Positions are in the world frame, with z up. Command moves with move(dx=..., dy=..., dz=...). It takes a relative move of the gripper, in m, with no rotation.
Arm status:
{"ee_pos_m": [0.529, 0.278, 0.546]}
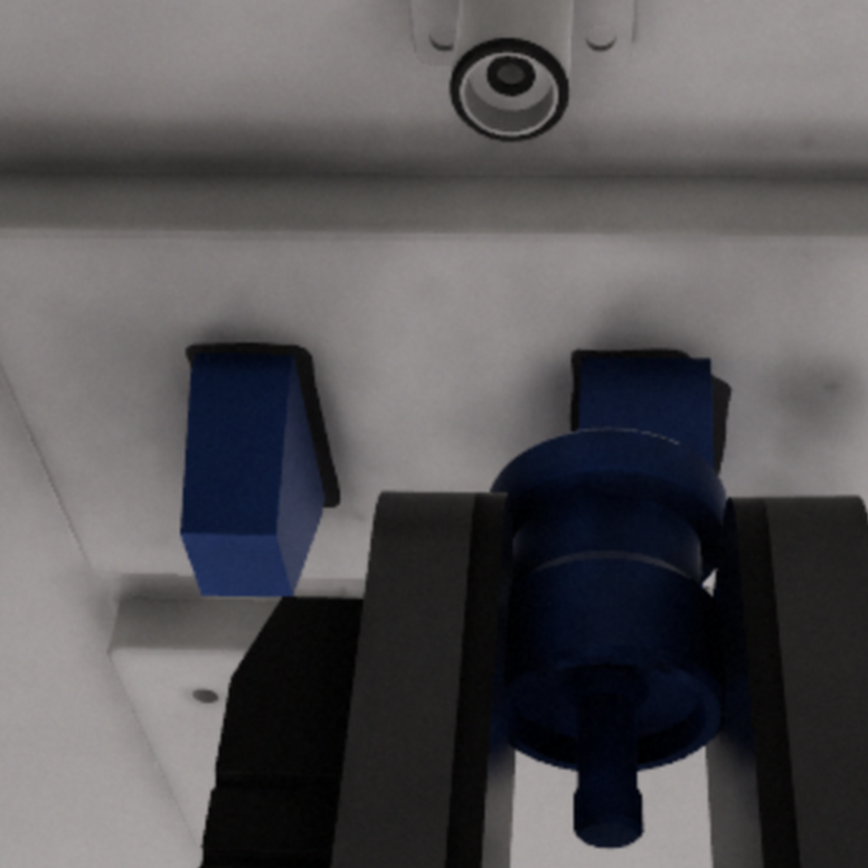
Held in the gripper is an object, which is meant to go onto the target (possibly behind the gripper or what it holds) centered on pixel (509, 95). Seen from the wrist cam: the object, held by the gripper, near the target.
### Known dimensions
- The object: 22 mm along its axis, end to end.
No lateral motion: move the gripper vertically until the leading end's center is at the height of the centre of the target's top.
move(dx=0.000, dy=0.000, dz=-0.033)
